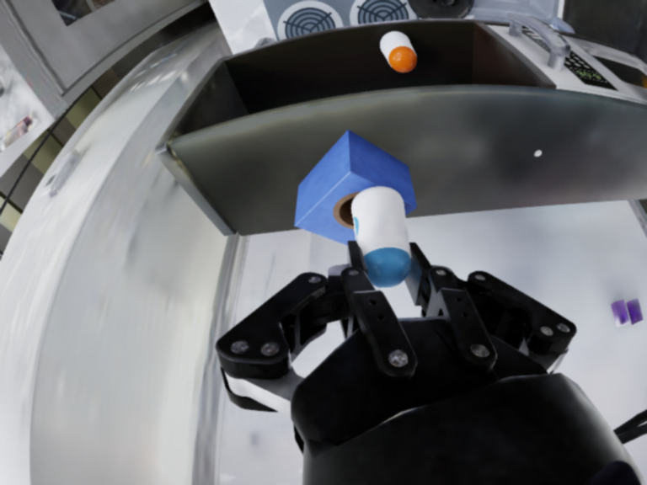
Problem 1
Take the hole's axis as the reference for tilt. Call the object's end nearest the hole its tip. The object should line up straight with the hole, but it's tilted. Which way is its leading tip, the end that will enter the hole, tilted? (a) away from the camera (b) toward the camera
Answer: a
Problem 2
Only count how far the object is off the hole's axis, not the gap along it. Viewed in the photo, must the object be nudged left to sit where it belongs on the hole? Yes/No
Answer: Yes
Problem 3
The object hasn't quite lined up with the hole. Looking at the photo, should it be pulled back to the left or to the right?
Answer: It should be pulled back to the left.
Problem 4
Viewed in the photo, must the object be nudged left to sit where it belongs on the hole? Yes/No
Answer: Yes
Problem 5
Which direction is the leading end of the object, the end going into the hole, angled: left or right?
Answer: left
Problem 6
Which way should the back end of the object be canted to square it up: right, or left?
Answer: It should be canted left.
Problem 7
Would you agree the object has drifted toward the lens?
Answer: Yes
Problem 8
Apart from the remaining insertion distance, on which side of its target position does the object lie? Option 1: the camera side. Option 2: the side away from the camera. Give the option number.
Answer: 1
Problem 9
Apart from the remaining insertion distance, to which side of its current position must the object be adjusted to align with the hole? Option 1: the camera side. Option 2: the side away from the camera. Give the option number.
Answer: 2
